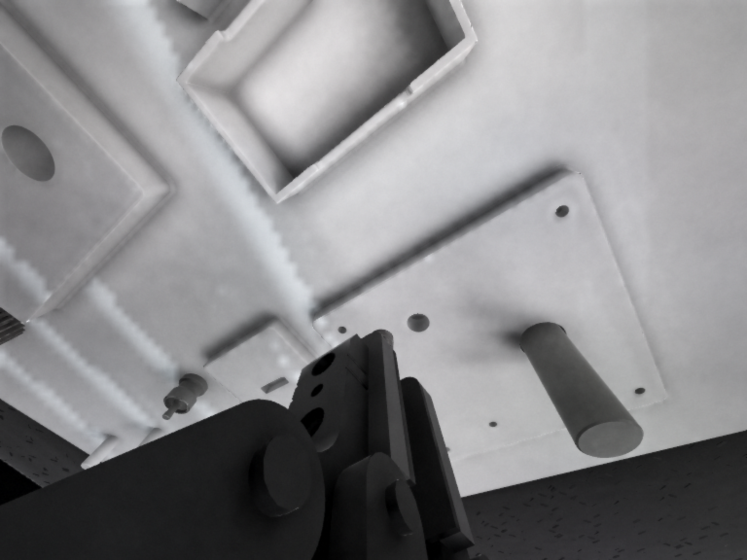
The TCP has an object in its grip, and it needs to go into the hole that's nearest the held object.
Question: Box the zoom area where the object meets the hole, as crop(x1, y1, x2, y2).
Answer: crop(310, 250, 460, 400)
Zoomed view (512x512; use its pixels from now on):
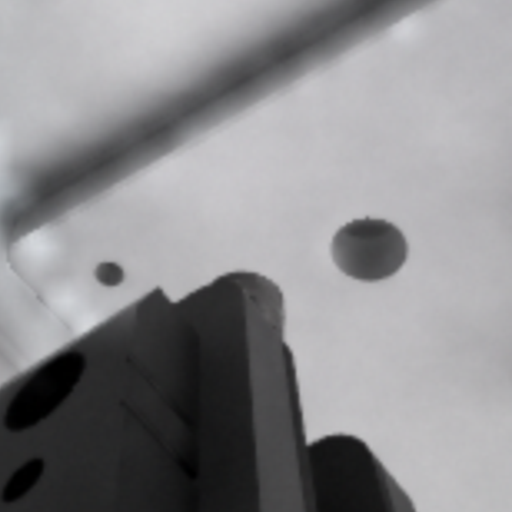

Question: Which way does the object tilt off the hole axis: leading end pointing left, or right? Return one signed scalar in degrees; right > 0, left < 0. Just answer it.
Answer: -1.3

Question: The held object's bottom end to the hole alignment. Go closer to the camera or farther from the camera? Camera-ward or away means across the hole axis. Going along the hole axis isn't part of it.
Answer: Farther

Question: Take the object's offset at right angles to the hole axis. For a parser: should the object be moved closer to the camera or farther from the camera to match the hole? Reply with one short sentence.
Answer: It should be moved farther from the camera.
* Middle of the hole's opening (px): x=368, y=250
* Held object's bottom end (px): x=242, y=304
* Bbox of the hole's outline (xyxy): [330, 219, 406, 280]
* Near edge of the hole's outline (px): x=370, y=218
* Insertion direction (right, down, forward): [0.10, -0.45, 0.89]
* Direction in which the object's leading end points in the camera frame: [0.08, -0.42, 0.90]
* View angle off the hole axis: 35.5 degrees
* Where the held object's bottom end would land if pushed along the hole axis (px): x=256, y=195
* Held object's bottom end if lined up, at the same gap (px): x=375, y=368
